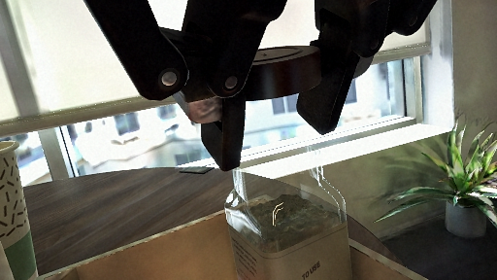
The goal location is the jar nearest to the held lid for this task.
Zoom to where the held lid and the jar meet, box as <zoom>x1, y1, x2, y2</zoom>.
<zoom>210, 0, 390, 180</zoom>
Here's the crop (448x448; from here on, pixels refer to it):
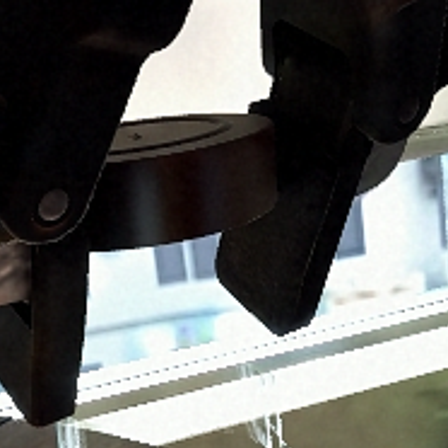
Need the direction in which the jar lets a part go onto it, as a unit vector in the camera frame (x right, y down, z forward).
[0.15, 0.96, 0.23]
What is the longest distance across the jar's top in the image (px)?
225
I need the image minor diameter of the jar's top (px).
65
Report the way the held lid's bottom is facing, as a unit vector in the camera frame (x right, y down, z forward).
[0.14, 0.92, 0.37]
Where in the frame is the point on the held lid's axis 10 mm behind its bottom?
(133, 151)
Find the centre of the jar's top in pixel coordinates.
(161, 390)
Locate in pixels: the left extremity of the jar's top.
(51, 406)
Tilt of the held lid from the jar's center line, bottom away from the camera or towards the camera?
away
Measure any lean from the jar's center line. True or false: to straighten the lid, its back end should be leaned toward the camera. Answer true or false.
false
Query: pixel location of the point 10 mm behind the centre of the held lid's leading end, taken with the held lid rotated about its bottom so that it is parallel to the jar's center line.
(132, 151)
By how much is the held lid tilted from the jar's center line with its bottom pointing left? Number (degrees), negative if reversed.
1
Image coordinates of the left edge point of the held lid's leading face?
(8, 230)
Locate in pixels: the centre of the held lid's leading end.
(140, 213)
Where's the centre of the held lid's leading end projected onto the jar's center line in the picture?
(136, 213)
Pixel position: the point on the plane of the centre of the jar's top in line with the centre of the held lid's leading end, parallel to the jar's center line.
(166, 389)
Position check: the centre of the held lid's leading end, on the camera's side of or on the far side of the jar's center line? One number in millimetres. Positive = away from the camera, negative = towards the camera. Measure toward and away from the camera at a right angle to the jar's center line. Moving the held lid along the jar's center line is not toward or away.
0.2
